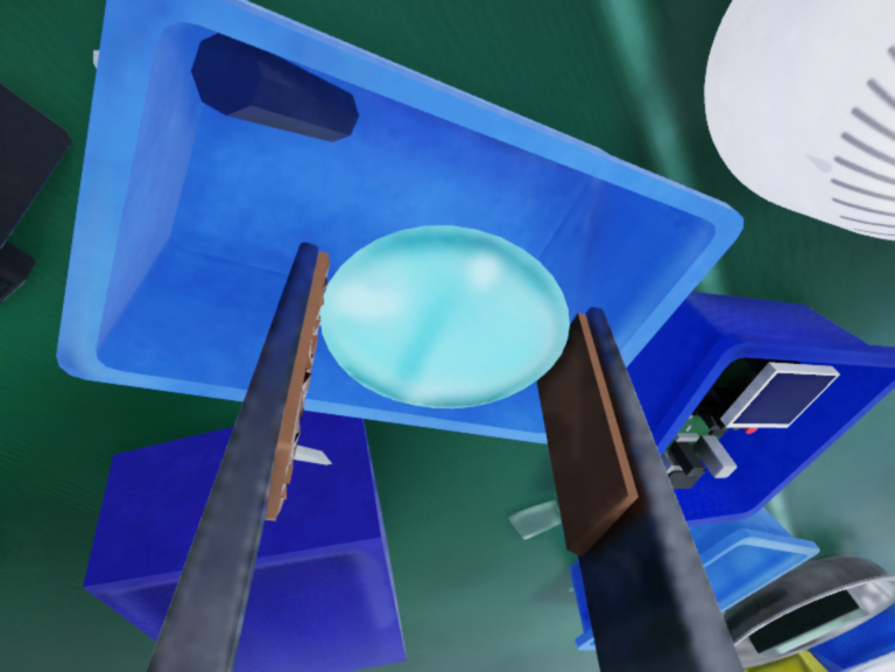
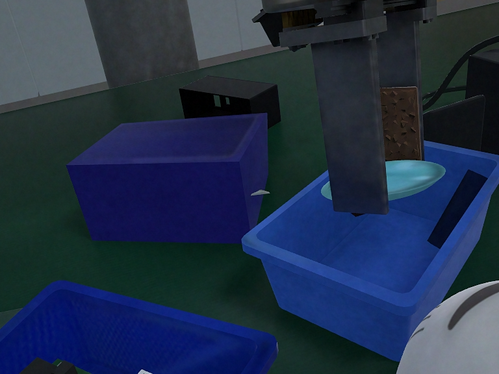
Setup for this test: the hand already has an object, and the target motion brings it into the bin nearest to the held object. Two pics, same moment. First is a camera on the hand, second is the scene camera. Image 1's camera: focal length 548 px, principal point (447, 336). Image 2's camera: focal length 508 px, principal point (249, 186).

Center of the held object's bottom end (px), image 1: (443, 332)
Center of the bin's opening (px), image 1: (429, 292)
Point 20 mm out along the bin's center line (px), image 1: (448, 347)
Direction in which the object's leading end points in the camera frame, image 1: [-0.04, -0.74, 0.67]
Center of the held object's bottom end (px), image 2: (378, 183)
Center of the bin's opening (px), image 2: (388, 198)
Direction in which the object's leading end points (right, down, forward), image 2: [0.18, 0.94, 0.29]
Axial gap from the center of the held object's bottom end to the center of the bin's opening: 9.6 mm
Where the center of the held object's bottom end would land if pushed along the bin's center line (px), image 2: (378, 199)
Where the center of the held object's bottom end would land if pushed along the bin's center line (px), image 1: (434, 307)
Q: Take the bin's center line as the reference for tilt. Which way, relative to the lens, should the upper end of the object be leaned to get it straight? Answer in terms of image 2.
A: Toward the lens
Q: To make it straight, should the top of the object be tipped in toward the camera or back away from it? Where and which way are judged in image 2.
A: It should be tipped 11 degrees in toward the camera.
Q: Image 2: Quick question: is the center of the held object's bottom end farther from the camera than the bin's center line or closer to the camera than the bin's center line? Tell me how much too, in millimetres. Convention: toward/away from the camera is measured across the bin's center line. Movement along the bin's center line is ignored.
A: Closer, 1.2 mm
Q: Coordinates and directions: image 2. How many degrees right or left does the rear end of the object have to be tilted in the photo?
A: 6° right.
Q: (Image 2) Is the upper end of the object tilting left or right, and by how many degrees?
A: Left, 6 degrees
